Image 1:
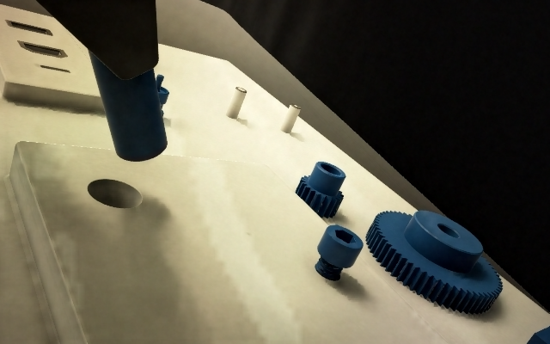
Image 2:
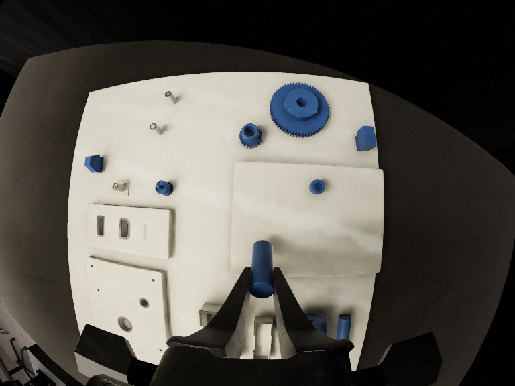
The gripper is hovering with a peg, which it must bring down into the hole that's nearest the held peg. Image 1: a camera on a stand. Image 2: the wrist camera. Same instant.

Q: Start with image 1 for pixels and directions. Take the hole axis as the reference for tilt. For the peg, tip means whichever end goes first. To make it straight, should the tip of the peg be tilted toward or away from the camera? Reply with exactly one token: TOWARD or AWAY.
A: TOWARD

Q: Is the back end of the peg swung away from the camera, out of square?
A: No

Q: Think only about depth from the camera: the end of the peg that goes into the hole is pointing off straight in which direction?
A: Away from the camera

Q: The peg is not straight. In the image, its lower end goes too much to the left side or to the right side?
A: right

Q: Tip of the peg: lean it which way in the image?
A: Left

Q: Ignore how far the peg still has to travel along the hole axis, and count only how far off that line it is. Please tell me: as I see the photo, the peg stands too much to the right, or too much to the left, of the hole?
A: Too much to the right

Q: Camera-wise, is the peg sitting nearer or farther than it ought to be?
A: farther
